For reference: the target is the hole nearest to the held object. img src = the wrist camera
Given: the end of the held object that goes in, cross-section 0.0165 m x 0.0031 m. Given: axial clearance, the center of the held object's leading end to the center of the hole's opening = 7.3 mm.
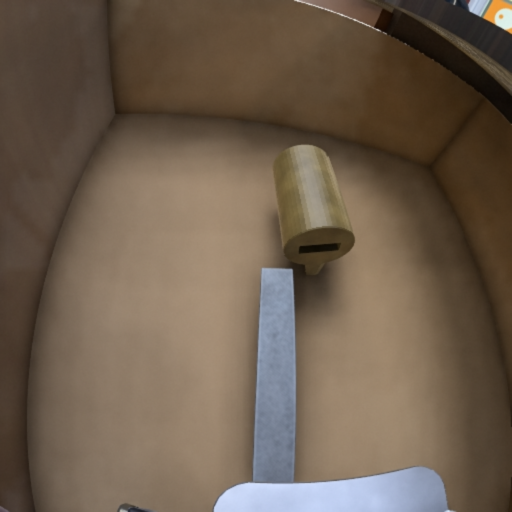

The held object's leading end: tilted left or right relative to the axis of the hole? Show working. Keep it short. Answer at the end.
Leading end at (276, 269)
50 mm back along its center line: (276, 374)
If it were straight, that would be at (286, 374)
The difference has a component of 10.4 px left
At about 2.33 px/mm, that's 10.4 / 2.33 = 4.5 mm
Its rear end leans asin(4.5 / 50) = 5° that way, so its leading end points right
=> Right
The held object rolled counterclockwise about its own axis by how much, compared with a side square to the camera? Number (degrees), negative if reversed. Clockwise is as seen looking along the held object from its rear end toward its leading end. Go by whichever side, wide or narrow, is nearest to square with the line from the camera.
-5
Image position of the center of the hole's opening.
(319, 248)
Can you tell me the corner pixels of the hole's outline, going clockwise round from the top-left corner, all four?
(299, 246), (341, 242), (338, 250), (298, 253)
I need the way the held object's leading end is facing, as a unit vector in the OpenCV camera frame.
[0.03, -0.88, 0.48]
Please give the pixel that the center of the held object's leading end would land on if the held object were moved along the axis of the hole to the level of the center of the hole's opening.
(275, 256)
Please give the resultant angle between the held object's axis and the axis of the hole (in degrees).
5°
